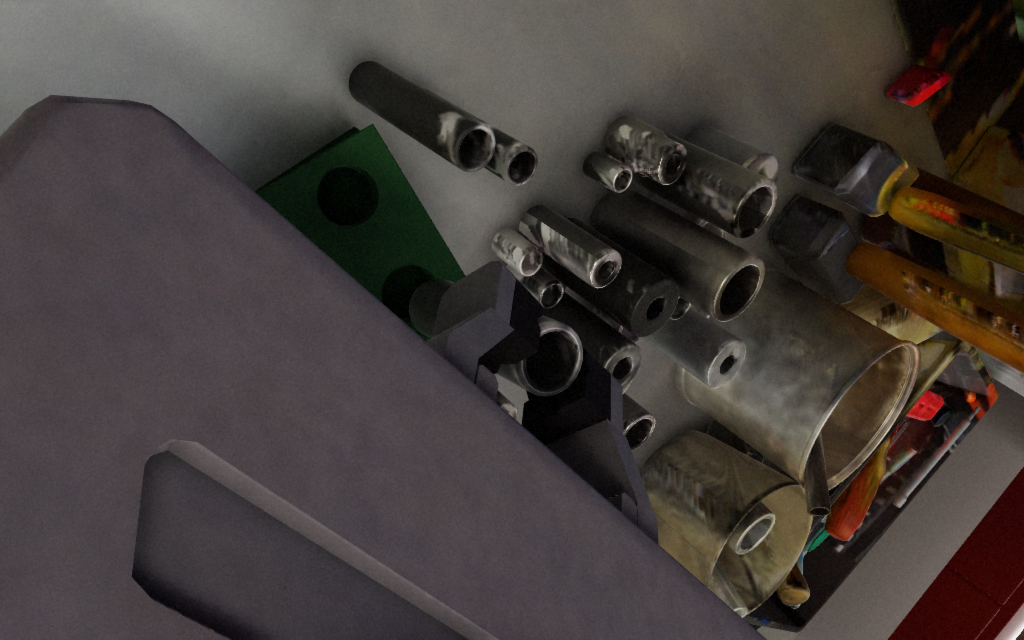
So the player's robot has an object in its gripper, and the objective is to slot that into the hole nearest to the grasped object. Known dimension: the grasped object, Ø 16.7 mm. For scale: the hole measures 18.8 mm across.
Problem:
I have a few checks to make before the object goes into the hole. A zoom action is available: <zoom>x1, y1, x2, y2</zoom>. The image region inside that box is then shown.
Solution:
<zoom>360, 250, 480, 370</zoom>
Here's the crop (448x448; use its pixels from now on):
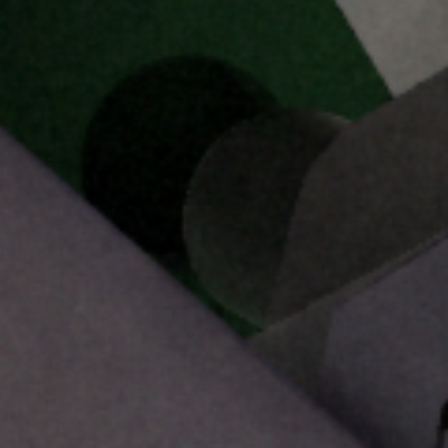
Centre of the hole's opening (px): x=189, y=163
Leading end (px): x=282, y=213
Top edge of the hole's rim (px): x=187, y=53
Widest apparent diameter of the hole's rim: 220 px
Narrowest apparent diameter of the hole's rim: 213 px
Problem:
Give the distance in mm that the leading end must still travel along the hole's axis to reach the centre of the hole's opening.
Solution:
Can't tell exactly when looking along the axis: probably 23 to 50 mm. A side view would settle it.
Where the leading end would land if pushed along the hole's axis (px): x=186, y=169
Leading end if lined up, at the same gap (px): x=286, y=206
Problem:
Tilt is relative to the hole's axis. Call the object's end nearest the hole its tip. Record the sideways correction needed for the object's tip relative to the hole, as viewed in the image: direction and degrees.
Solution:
Right, 9°
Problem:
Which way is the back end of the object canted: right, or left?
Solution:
It's canted right.
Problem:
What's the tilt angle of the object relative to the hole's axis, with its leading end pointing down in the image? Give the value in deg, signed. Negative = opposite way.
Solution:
-5
